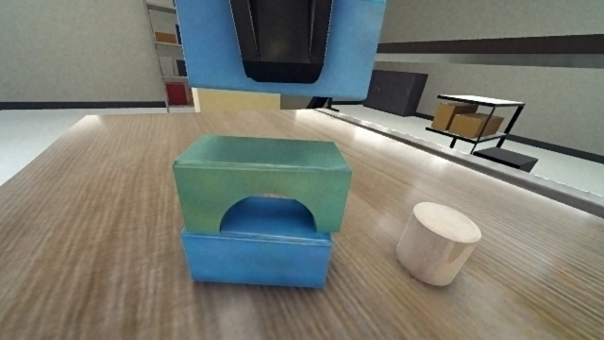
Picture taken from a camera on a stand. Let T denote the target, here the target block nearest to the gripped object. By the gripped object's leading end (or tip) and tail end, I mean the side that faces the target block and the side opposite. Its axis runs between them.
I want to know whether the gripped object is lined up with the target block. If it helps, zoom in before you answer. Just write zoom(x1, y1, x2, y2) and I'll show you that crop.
zoom(150, 0, 480, 330)
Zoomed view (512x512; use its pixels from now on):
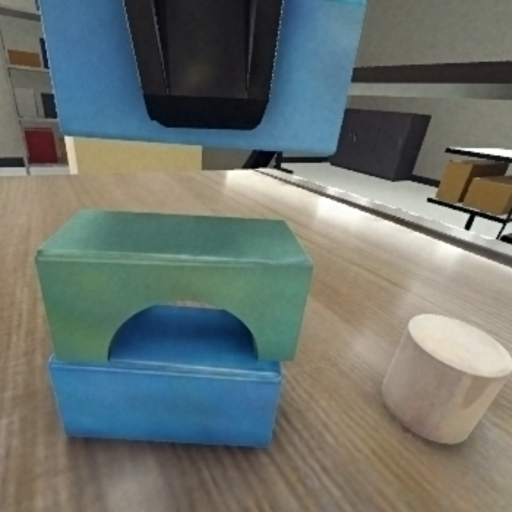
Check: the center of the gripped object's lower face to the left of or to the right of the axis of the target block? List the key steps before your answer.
Leading end at (203, 139), target block at (184, 231)
Gap along the axis ≈ 21.5 mm
Pushed straight on, it lands at (201, 216)
Its miss has a component of 16.6 px to the right
Scale that way ≈ 3.62 px/mm
Offset = 16.6 / 3.62 = 4.6 mm
Final answer: Right
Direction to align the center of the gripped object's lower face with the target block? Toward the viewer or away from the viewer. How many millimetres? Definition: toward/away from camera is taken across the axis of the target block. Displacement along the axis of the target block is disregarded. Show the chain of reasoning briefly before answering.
Leading end at (203, 139), target block at (184, 231)
Gap along the axis ≈ 21.5 mm
Pushed straight on, it lands at (201, 216)
Its miss has a component of 15.6 px away from the viewer
Scale that way ≈ 1.26 px/mm
Offset = 15.6 / 1.26 = 12.4 mm
Final answer: Toward, 12.4 mm
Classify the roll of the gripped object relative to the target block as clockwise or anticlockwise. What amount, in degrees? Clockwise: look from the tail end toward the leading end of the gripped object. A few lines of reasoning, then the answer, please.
Across its leading end, its midline runs from (81, 130) to (316, 147)
Matched to the target block, that would run from (81, 130) to (316, 147)
So it's rolled about 0°
Final answer: 0°
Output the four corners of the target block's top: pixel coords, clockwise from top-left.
(27, 252), (80, 207), (286, 218), (317, 263)
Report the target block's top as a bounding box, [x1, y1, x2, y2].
[27, 207, 317, 263]
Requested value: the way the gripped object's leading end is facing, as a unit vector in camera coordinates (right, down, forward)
[-0.08, 0.88, 0.46]
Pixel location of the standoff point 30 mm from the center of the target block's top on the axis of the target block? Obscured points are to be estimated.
(185, 101)
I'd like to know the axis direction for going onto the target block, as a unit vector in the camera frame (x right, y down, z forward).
[-0.08, 0.88, 0.46]
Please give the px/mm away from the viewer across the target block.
1.4
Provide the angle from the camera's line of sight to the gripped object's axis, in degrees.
84°
